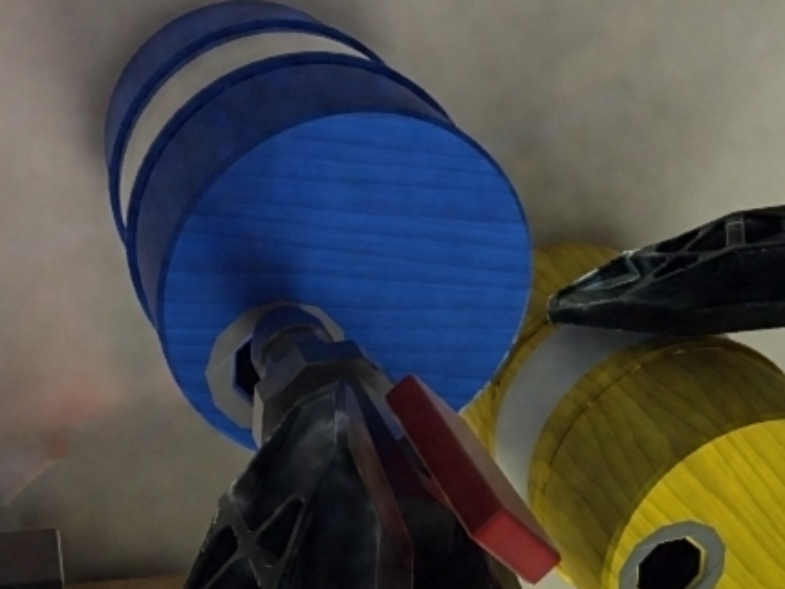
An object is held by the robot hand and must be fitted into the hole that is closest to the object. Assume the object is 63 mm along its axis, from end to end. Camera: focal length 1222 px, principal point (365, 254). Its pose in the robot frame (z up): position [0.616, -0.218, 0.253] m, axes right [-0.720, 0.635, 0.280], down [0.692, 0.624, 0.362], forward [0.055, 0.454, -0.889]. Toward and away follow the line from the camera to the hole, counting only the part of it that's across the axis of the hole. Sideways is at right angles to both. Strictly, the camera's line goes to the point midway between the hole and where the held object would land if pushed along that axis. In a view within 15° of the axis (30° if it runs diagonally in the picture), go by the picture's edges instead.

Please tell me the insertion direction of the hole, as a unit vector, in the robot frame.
[0.00, 0.00, -1.00]

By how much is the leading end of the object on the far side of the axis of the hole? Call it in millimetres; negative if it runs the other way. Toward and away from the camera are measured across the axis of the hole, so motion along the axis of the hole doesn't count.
-6

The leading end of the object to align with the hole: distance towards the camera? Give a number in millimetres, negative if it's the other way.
-6

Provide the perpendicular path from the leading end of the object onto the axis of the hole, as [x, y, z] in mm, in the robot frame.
[4.8, 5.0, 0.0]

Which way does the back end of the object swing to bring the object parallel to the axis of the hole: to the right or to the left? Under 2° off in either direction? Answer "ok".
ok

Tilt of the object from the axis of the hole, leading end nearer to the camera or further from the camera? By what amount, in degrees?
Nearer, 6.0°

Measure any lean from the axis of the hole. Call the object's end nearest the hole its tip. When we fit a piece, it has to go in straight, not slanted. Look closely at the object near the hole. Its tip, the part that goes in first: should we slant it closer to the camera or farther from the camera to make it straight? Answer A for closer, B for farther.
B

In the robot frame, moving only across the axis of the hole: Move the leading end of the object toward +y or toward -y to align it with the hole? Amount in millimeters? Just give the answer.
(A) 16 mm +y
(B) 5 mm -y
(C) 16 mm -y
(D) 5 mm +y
D

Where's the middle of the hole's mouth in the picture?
(279, 367)

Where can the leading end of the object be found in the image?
(282, 333)

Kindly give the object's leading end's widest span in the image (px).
69 px

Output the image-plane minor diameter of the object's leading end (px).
57 px

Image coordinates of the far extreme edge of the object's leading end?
(295, 358)

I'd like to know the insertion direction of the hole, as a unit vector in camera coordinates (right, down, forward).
[-0.28, -0.36, 0.89]

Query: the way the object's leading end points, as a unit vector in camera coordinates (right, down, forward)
[-0.33, -0.44, 0.84]

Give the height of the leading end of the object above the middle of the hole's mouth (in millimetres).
2 mm

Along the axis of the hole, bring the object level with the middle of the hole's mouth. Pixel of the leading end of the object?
(279, 326)

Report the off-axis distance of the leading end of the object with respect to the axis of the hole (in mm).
7 mm
